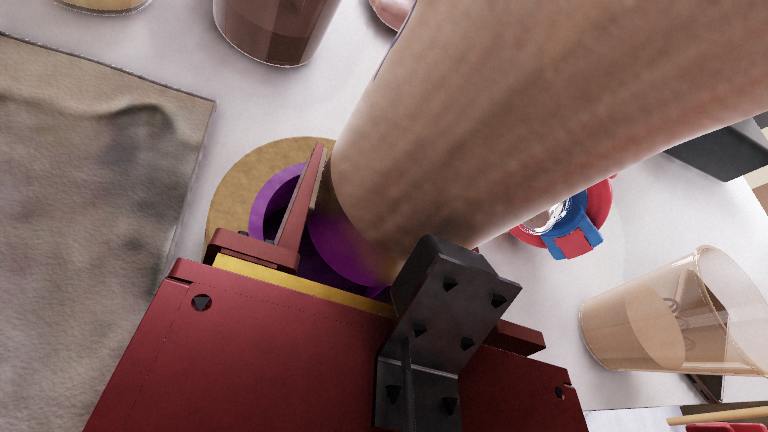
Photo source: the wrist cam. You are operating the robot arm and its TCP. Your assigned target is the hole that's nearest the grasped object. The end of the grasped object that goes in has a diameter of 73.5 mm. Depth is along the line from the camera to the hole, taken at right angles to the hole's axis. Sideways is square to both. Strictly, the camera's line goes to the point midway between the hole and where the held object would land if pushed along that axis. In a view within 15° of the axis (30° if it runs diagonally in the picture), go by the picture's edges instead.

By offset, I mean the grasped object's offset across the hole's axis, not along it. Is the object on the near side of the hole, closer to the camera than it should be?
No
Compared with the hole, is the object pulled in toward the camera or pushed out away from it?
Pushed out
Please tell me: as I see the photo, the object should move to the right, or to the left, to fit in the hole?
To the left
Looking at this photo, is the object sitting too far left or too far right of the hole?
It's sitting too far right.
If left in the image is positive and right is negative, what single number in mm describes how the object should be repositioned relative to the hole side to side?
+9 mm
